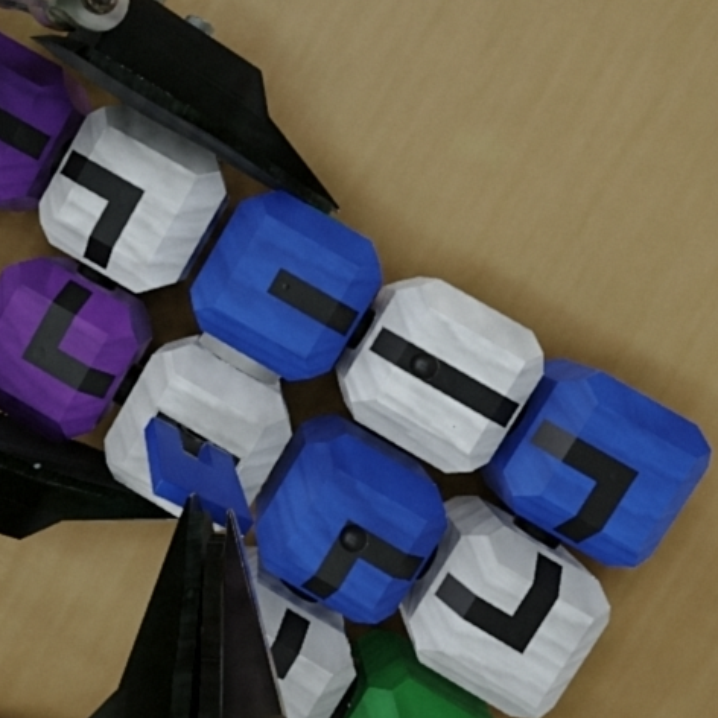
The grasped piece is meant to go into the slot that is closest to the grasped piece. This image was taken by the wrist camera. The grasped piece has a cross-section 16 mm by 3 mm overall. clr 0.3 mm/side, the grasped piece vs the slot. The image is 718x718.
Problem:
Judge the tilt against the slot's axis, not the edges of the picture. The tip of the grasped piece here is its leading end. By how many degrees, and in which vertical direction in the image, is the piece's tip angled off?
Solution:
16° up

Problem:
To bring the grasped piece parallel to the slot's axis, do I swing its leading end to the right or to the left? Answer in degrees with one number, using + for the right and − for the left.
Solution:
+12

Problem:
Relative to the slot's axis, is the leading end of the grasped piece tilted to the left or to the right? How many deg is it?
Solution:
12° left

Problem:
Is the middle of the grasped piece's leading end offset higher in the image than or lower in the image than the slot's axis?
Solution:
higher

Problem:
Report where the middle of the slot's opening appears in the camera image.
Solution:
[194, 444]

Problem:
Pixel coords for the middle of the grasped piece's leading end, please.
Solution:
[186, 435]

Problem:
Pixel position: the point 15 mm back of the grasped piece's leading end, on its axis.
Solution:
[197, 482]

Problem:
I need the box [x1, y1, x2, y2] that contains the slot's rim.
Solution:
[147, 410, 241, 477]

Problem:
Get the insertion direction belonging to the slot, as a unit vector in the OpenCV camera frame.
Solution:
[0.10, -0.04, 0.99]

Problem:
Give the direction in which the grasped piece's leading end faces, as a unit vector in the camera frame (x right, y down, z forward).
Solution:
[-0.12, -0.31, 0.94]

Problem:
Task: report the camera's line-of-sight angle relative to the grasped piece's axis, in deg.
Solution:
29

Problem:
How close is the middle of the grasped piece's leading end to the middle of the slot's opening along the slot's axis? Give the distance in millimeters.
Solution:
Unclear when looking along the axis: about 0 to 11 mm. A look from the side would help.

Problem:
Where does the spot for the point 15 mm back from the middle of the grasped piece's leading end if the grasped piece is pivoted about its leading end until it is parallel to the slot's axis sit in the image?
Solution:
[176, 457]

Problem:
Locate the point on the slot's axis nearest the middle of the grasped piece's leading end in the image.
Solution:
[191, 450]
